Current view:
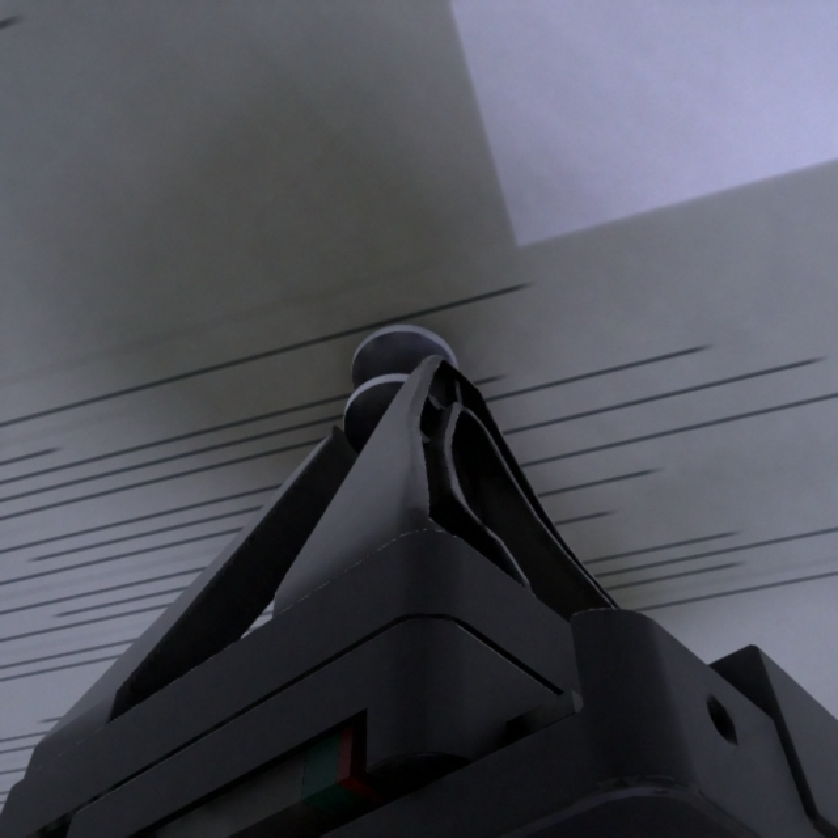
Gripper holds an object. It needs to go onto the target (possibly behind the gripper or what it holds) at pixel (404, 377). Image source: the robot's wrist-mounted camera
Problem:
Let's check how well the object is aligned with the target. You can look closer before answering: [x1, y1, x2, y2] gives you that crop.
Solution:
[260, 270, 510, 520]
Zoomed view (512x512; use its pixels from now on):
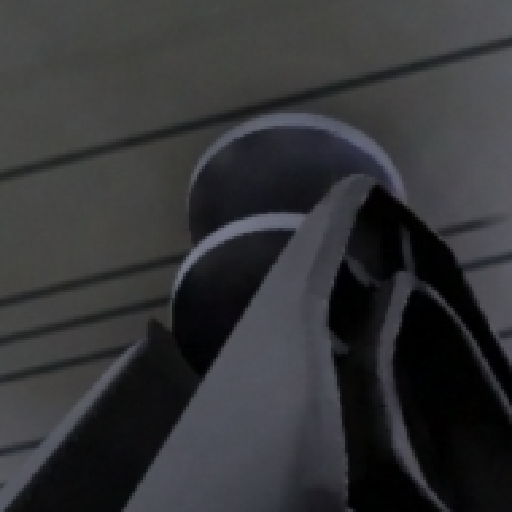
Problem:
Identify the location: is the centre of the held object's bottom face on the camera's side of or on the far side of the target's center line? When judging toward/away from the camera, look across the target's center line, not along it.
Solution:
Far side
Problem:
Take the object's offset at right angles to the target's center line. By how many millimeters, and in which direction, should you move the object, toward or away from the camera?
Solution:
3.2 mm toward the camera
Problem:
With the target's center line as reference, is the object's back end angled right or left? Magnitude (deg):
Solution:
0 degrees
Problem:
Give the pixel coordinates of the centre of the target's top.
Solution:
(295, 220)
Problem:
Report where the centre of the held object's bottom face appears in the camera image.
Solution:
(287, 301)
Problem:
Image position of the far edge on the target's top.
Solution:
(287, 310)
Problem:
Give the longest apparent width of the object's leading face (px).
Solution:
226 px
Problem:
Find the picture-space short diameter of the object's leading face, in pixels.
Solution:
181 px
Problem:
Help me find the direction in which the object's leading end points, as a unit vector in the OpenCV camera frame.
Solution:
[0.03, -0.59, 0.81]
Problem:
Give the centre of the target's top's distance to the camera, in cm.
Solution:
16.6 cm
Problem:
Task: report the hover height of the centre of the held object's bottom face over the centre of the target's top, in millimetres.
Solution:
8.3 mm
